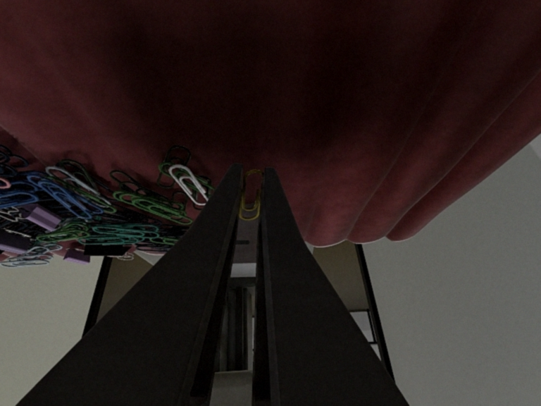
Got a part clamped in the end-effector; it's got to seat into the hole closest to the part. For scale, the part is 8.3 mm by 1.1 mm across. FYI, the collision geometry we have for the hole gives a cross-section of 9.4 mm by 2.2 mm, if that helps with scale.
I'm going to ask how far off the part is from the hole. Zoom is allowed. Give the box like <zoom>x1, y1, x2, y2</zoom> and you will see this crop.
<zoom>190, 150, 290, 250</zoom>
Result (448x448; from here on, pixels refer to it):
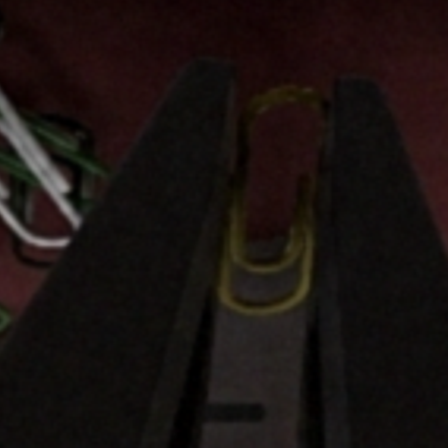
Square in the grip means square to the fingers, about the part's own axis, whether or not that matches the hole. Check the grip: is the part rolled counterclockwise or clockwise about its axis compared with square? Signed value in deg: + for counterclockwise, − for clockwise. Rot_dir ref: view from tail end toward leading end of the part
10
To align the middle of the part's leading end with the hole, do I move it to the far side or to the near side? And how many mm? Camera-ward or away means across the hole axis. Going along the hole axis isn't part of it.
0 mm
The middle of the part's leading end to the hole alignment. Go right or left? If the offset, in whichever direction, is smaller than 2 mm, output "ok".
left
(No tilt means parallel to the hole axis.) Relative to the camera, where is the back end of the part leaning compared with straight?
Away from the camera
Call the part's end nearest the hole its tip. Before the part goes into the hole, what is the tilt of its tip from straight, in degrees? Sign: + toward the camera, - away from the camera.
+4°
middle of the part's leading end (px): (262, 311)
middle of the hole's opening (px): (221, 412)
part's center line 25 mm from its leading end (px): (279, 130)
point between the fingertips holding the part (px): (280, 121)
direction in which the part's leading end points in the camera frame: [-0.12, 0.57, 0.81]
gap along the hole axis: 24 mm
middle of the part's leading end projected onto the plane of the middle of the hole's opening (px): (255, 413)
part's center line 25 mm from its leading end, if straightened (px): (272, 150)
